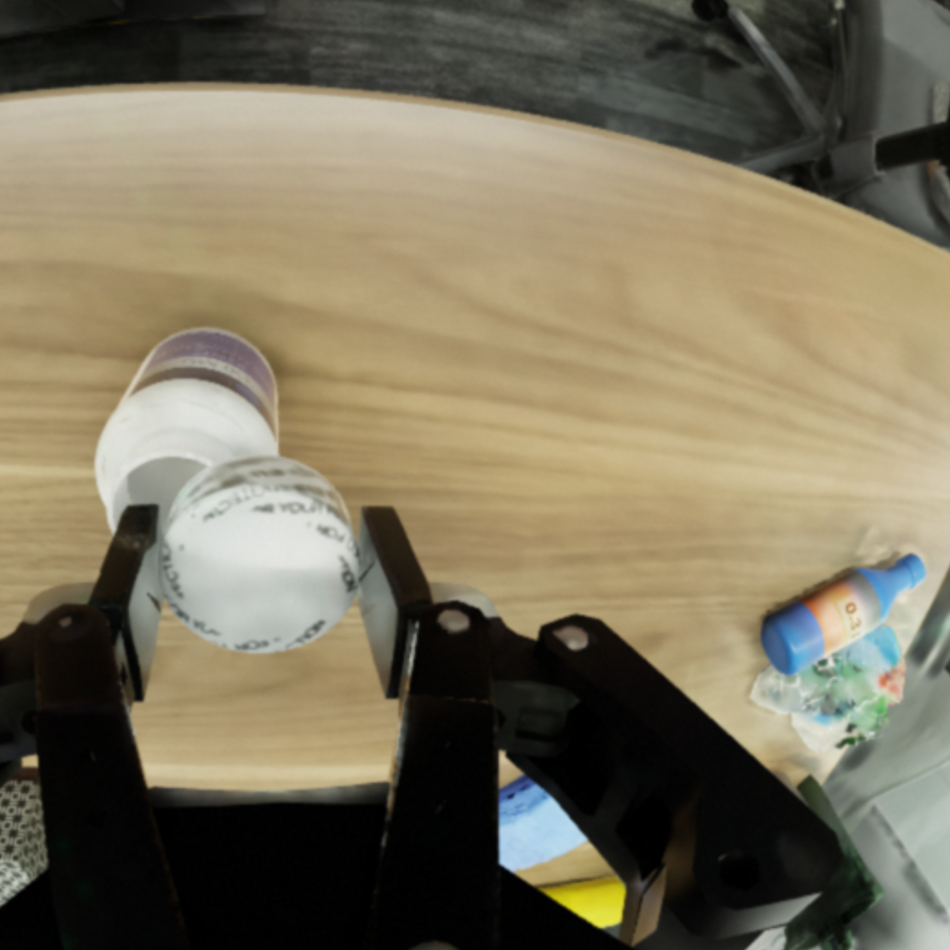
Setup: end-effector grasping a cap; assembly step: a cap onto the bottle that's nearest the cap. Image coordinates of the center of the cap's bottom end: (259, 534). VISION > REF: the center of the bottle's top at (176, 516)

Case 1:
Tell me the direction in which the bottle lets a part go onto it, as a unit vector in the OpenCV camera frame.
[-0.09, -0.45, 0.89]
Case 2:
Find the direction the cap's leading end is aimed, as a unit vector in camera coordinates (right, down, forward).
[-0.10, -0.45, 0.89]
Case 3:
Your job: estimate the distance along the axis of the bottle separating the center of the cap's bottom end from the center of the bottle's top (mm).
2.9 mm
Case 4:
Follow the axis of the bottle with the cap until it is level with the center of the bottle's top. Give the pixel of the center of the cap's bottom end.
(259, 527)
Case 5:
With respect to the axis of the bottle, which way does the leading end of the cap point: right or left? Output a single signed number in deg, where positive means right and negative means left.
-1
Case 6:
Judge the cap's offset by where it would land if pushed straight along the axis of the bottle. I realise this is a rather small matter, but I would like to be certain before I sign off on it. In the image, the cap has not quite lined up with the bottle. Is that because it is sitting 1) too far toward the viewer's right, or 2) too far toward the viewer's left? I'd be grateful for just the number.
1
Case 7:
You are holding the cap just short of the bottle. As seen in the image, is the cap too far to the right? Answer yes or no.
Yes
